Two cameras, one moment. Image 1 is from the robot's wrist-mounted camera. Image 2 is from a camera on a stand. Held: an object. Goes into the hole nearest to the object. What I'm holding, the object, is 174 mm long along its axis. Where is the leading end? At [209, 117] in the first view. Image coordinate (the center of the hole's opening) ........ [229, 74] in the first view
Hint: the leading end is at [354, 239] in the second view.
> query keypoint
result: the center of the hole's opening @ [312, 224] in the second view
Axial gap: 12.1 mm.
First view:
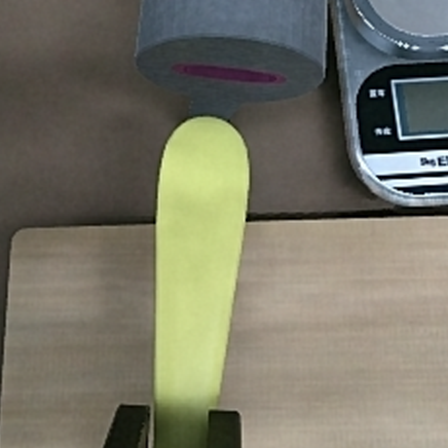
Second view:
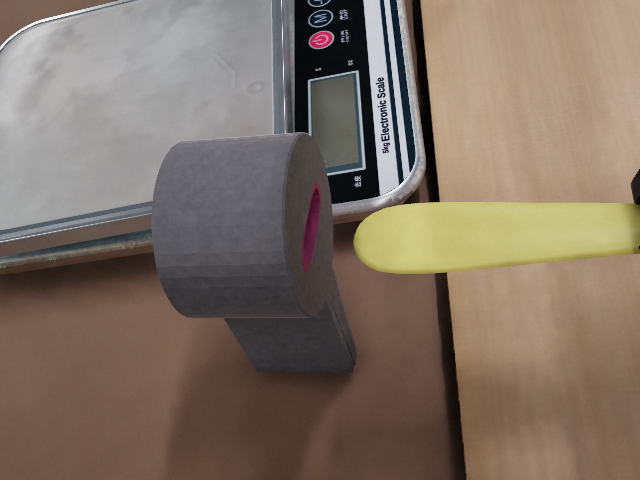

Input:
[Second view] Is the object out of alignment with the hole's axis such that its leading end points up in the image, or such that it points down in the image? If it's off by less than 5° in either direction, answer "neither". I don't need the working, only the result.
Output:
neither
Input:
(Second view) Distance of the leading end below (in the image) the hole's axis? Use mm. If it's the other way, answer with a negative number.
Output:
4.5
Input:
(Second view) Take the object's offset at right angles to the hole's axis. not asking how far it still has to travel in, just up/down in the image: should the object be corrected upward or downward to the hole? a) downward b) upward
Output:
b
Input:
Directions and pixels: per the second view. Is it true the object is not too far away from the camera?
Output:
Yes
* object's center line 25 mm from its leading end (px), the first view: [201, 210]
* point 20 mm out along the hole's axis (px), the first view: [224, 145]
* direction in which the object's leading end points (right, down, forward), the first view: [0.07, -0.95, 0.30]
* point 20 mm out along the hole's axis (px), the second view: [383, 222]
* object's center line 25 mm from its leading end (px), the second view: [446, 236]
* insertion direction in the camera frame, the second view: [-0.97, 0.03, 0.25]
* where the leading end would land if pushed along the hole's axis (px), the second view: [311, 241]
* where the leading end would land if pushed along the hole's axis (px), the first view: [213, 74]
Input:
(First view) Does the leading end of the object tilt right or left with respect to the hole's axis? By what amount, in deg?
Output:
0°
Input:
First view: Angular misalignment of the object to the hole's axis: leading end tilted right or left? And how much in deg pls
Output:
0°
